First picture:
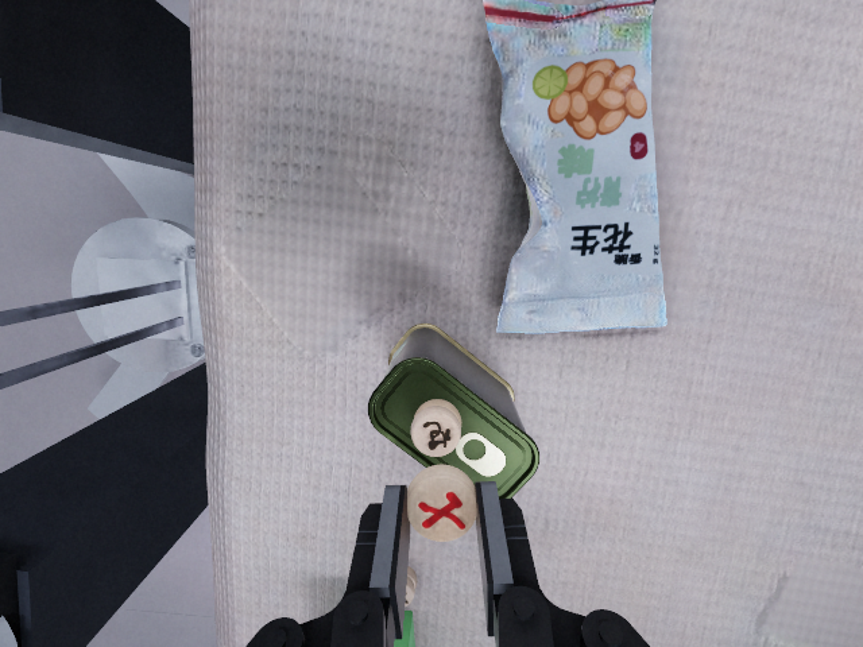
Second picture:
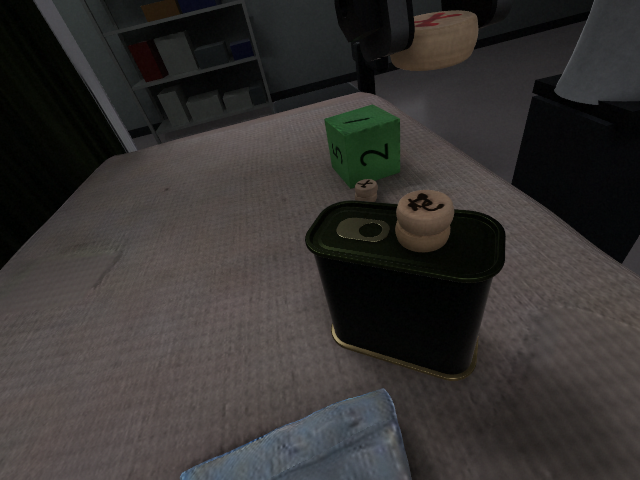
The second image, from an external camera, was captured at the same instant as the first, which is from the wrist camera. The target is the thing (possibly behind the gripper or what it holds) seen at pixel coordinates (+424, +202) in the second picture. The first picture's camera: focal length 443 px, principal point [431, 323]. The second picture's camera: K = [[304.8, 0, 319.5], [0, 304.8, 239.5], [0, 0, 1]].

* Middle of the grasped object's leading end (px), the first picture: [441, 494]
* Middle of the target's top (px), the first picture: [435, 435]
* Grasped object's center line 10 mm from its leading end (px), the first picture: [441, 510]
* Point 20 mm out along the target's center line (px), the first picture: [434, 456]
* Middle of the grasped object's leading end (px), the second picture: [430, 59]
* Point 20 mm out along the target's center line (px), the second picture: [426, 161]
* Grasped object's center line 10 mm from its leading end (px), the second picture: [433, 20]
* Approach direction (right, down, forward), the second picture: [0.19, 0.75, 0.63]
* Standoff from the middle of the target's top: 58 mm
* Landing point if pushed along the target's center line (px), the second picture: [424, 211]
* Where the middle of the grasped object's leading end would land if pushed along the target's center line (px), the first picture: [442, 424]

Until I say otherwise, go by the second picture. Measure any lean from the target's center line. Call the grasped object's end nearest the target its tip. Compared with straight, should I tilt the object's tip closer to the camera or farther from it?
Closer to the camera.

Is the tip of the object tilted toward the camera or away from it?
away

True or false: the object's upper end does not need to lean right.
true

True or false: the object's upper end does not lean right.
false

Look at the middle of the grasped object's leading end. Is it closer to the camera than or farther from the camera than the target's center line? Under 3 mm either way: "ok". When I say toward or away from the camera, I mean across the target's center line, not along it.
Closer

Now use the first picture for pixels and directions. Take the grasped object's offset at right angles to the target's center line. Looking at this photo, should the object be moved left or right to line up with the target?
It should be moved left.

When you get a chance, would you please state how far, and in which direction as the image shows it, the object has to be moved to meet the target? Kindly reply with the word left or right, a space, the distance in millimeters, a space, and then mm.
left 3 mm

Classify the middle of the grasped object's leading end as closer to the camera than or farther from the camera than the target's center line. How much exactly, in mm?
6 mm closer

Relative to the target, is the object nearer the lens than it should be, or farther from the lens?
Nearer
